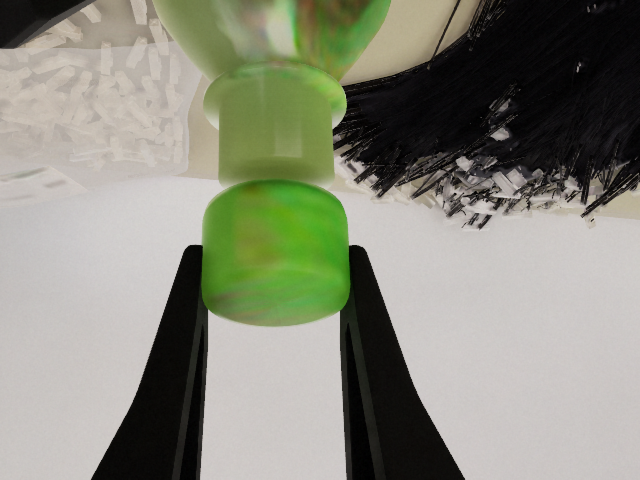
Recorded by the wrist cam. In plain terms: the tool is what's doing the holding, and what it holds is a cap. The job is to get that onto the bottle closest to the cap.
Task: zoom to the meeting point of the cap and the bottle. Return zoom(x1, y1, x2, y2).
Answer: zoom(180, 130, 400, 350)
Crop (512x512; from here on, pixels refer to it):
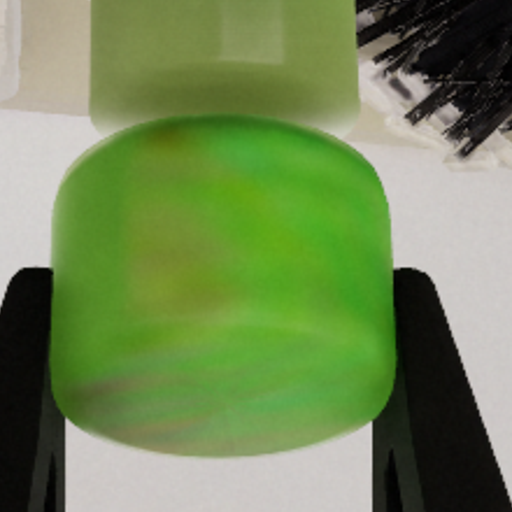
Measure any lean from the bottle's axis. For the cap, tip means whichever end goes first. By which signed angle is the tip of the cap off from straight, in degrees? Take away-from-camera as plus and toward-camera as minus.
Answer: +10°
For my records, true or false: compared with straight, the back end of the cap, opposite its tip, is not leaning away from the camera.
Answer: True
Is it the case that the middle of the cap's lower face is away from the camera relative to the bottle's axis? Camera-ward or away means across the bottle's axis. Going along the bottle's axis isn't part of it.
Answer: yes
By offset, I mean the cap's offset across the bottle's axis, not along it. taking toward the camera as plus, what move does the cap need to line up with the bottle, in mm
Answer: +3.7 mm
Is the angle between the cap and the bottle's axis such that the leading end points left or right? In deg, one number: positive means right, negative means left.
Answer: 0
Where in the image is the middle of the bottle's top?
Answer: x=225, y=116
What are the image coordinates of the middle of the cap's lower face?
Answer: x=222, y=207
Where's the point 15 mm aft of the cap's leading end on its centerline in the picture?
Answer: x=223, y=357
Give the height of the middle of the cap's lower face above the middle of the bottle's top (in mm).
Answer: 7.3 mm
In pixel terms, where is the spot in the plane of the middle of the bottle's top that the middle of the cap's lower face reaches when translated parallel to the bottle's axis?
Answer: x=221, y=133
